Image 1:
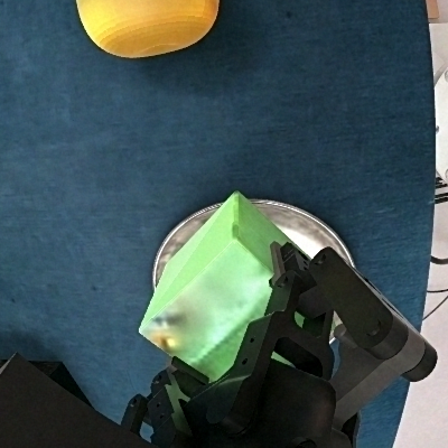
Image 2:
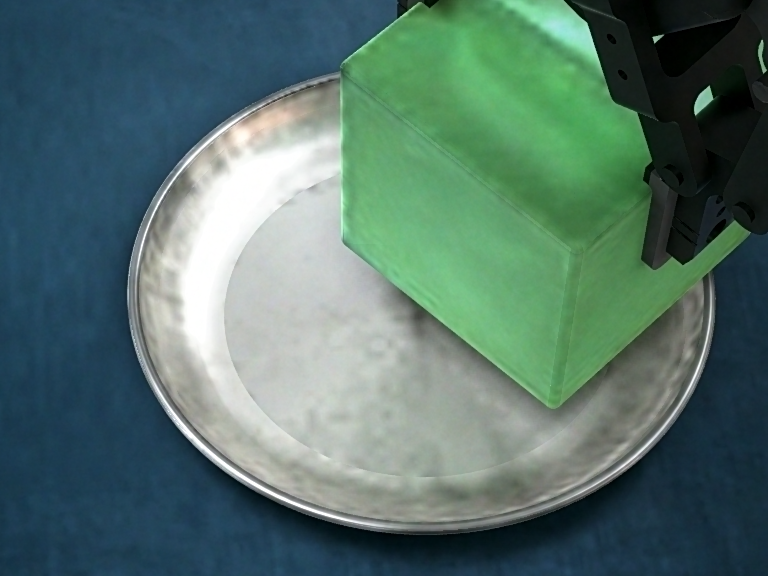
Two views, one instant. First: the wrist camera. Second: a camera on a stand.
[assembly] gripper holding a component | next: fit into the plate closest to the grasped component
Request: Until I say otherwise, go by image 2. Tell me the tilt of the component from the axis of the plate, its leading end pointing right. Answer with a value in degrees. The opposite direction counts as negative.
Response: -1
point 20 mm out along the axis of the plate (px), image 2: (423, 228)
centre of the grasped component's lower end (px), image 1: (240, 263)

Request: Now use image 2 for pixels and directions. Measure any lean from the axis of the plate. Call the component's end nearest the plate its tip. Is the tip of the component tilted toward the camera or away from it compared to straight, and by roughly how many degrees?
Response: Away from the camera, 8°

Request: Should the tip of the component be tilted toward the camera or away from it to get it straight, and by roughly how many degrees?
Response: Toward the camera, 8°
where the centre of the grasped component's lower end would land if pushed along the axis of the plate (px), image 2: (544, 256)
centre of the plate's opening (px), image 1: (253, 296)

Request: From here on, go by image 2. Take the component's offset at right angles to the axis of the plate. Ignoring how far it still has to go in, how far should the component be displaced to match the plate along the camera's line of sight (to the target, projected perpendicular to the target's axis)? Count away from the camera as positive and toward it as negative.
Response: -9.6 mm

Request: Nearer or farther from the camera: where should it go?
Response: nearer
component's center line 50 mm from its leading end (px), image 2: (561, 122)
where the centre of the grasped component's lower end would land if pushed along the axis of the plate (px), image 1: (241, 258)
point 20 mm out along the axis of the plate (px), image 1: (250, 314)

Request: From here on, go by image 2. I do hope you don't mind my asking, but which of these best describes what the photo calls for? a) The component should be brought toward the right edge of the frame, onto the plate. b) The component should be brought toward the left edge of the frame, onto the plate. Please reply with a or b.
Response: b

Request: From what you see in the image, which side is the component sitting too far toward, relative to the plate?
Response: The right
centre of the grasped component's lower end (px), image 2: (545, 238)
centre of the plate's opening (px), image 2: (421, 280)
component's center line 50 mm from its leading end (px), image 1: (241, 310)
